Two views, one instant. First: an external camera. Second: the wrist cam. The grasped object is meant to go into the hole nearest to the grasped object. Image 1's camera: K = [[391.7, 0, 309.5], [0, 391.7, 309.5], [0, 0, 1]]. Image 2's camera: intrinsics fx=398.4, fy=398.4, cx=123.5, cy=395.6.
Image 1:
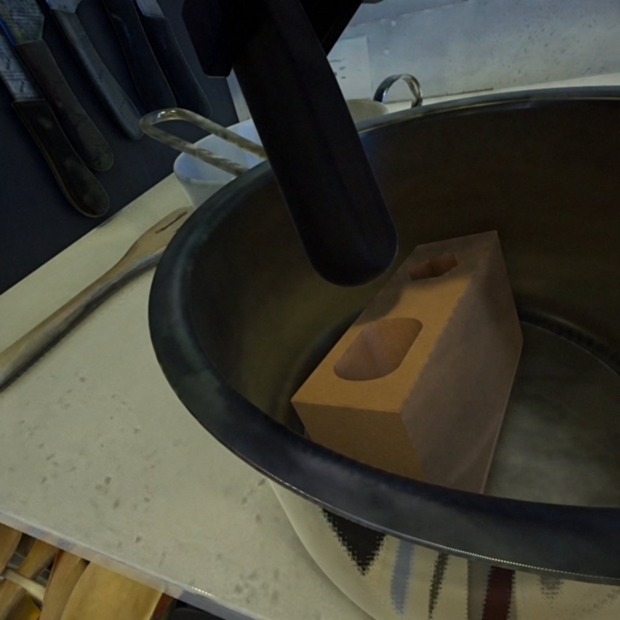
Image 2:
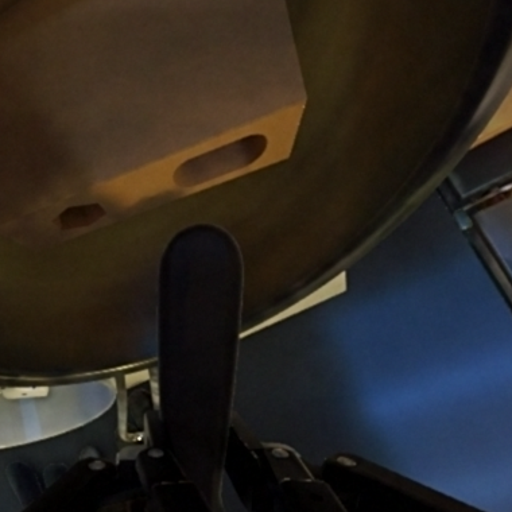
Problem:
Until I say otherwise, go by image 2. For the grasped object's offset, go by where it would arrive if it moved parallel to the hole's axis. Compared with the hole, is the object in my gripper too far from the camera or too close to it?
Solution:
It's too far from the camera.

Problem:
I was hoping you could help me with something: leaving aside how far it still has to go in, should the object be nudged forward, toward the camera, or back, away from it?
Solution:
forward

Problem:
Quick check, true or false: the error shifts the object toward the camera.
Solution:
False

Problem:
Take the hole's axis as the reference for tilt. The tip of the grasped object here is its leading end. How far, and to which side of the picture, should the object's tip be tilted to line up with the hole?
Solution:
17° to the left

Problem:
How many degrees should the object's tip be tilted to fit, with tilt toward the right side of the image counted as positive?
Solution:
-17°

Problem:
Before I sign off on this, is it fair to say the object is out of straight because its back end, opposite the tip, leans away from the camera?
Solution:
Yes

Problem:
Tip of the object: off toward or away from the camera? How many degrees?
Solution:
Toward, 13°

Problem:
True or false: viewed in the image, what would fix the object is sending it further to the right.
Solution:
True
